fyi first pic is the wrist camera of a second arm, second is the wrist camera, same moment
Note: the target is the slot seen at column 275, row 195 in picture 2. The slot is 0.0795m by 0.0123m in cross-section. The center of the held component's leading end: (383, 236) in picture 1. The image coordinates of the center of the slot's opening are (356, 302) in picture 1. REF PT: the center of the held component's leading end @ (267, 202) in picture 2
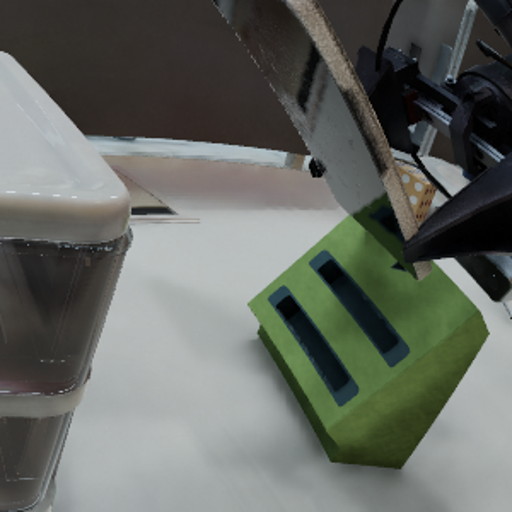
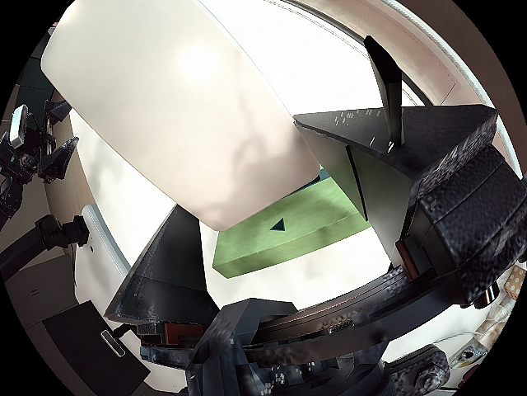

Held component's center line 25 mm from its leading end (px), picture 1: (370, 204)
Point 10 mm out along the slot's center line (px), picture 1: (349, 291)
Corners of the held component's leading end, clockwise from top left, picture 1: (339, 206), (352, 196), (431, 272), (417, 283)
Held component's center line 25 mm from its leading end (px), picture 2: (241, 176)
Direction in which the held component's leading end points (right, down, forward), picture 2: [0.57, 0.58, 0.58]
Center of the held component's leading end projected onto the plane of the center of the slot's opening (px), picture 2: (282, 224)
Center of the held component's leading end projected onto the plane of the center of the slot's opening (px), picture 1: (399, 262)
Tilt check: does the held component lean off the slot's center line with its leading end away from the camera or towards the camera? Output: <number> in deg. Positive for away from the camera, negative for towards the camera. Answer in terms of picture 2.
5
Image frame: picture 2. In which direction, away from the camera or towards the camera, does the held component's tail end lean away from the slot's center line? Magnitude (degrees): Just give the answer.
5° towards
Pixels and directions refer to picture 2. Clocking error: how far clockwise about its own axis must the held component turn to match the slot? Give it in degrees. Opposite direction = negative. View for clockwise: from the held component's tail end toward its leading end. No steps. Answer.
2
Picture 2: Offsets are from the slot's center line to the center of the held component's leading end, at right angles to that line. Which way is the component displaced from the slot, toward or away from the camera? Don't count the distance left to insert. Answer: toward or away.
toward
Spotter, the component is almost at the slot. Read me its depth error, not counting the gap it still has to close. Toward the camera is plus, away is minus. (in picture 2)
+34.9 mm
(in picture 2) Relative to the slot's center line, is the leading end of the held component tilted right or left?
Right
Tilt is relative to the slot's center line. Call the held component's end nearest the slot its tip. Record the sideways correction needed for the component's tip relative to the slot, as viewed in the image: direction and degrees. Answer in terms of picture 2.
Left, 8°
